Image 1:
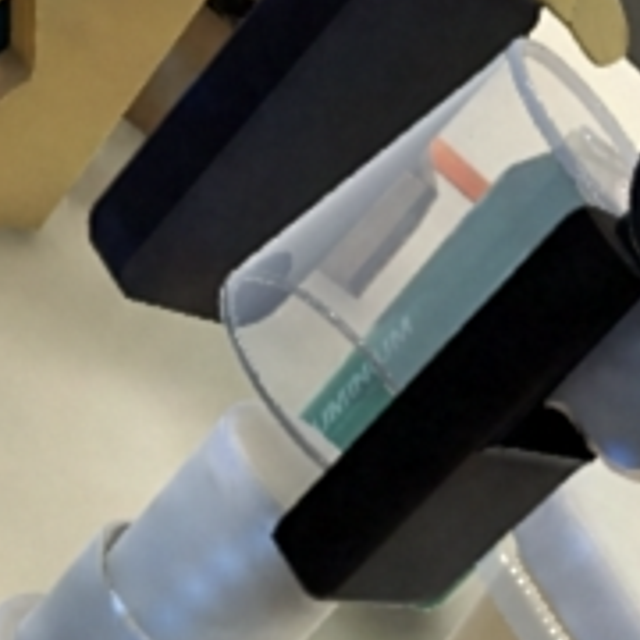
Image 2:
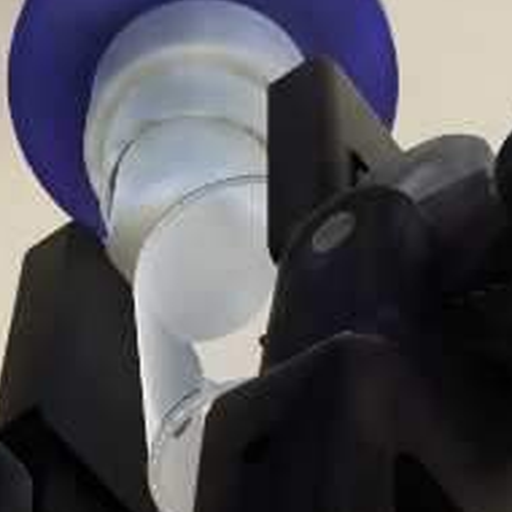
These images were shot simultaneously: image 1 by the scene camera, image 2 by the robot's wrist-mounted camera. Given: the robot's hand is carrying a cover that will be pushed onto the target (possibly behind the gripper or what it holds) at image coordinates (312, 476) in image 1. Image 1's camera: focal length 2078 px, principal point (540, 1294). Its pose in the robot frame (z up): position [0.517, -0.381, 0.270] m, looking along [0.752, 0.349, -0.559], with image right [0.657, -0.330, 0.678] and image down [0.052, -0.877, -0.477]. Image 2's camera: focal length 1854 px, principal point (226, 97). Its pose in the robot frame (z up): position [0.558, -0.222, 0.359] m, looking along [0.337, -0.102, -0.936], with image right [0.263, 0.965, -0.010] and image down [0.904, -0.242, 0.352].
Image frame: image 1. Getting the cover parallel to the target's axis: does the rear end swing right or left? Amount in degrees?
left, 4 degrees
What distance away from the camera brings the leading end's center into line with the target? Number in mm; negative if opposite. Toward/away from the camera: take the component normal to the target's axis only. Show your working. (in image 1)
Image 1: leading end at (332, 399), target at (312, 476)
Image 2: leading end at (263, 287), target at (190, 268)
Let g be the gap along the axis, d the offset away from image 1's camera, and s the offset to the right in image 1
s ≈ -2.9 mm
In image 1 it looks 5.9 mm out along the axis: 0.91 g + 0.41 d = 5.9
In image 2 it looks 7.4 mm across the axis (right is positive): 0.92 d - 0.39 s = 7.4
Solving: g = 3.4 mm, d = 6.8 mm
Final answer: -6.8
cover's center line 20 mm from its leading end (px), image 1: (494, 239)
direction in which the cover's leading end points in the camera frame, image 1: [-0.73, 0.44, 0.53]
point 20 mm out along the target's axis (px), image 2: (184, 364)
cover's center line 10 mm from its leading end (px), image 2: (261, 341)
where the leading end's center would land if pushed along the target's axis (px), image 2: (263, 272)
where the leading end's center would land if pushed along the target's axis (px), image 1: (308, 427)
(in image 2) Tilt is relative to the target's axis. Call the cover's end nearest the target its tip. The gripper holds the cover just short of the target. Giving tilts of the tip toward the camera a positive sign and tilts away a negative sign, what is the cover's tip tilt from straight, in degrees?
+4°
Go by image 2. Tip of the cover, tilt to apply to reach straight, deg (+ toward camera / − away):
-4°
